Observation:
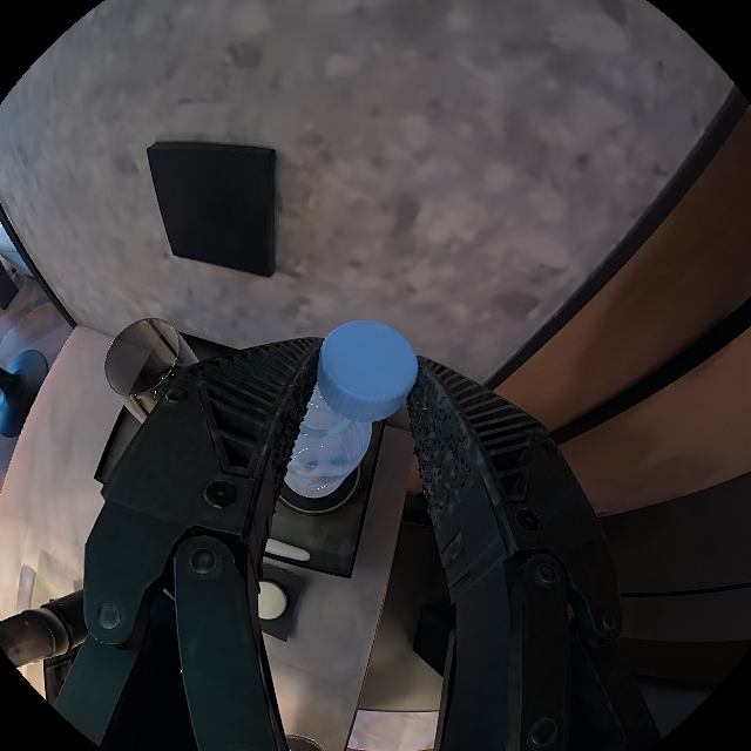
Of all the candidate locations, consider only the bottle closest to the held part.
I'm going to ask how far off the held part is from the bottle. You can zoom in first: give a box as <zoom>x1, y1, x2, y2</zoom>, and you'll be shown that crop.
<zoom>240, 280, 450, 490</zoom>
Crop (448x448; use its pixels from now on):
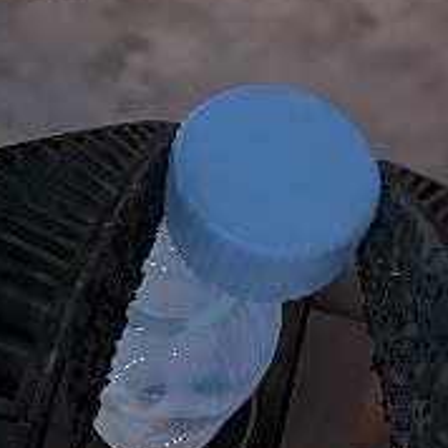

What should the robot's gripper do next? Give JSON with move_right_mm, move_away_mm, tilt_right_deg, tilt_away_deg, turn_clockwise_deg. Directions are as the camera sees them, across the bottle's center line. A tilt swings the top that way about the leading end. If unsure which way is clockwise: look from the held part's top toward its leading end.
{"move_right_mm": -13.8, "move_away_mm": 5.4, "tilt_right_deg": 0, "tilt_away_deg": -5, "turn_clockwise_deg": 0}
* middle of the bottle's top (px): (173, 241)
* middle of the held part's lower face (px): (261, 213)
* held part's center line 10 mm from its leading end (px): (274, 177)
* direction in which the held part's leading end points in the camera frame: [-0.21, 0.53, 0.82]
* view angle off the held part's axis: 33°
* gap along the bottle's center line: 30.1 mm
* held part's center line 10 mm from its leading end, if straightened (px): (273, 182)
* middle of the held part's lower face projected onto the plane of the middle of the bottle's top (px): (236, 282)
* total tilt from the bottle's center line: 5°
